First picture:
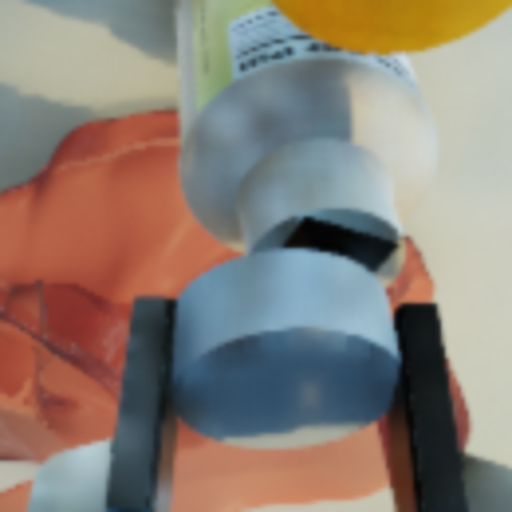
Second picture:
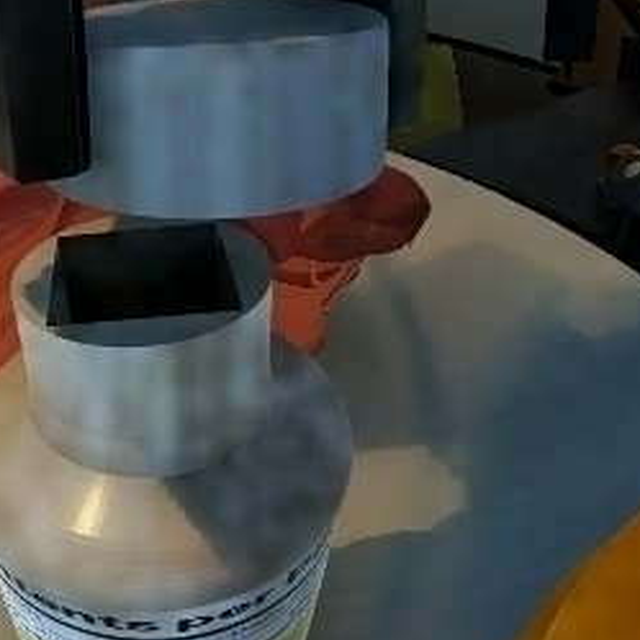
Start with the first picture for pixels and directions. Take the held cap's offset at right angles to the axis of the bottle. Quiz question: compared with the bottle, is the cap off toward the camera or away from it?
Toward it

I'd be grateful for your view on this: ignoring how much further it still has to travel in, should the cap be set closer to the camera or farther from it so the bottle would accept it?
farther

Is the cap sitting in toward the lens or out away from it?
in

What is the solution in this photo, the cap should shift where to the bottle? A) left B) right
B

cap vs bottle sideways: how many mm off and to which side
10.2 mm, left
